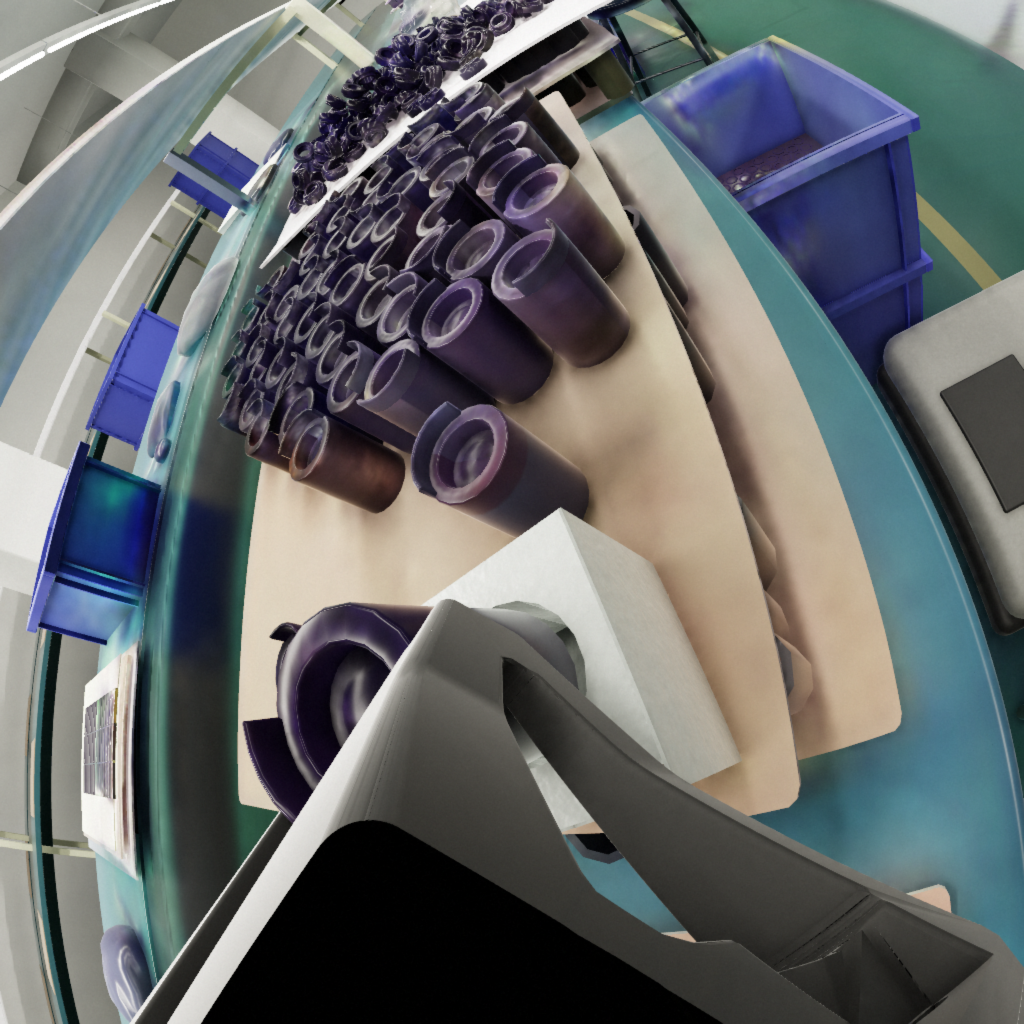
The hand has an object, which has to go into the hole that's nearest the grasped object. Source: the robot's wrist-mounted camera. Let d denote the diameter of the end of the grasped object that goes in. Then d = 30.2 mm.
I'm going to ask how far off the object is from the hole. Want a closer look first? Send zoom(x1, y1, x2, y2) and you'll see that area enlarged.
zoom(160, 500, 640, 980)
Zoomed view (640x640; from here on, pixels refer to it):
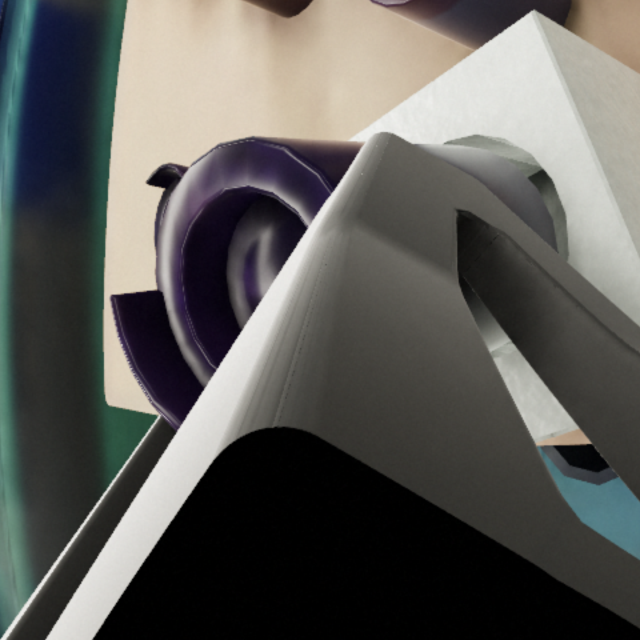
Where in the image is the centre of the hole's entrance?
(466, 248)
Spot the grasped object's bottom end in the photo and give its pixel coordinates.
(460, 249)
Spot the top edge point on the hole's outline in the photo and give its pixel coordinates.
(477, 134)
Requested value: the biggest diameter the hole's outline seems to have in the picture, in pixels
227
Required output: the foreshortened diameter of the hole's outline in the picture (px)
184
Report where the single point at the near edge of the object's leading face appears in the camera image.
(560, 254)
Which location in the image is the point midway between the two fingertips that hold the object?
(348, 250)
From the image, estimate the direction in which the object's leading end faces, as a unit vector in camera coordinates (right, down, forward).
[0.46, 0.17, 0.87]
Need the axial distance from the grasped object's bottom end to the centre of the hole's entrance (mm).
3.8
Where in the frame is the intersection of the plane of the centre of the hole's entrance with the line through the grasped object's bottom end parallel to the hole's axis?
(476, 250)
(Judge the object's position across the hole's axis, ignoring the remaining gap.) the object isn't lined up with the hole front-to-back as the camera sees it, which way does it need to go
back, away from the camera
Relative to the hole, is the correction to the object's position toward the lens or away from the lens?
Away from the lens
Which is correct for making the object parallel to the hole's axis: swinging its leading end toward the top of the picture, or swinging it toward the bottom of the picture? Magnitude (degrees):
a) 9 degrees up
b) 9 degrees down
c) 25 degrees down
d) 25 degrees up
b
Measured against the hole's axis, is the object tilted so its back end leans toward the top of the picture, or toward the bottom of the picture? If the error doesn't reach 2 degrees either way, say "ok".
down
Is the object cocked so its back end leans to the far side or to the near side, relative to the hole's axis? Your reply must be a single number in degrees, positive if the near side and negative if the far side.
10
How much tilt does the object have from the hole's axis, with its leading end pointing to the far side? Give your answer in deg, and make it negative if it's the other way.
10
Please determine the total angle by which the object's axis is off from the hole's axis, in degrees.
14
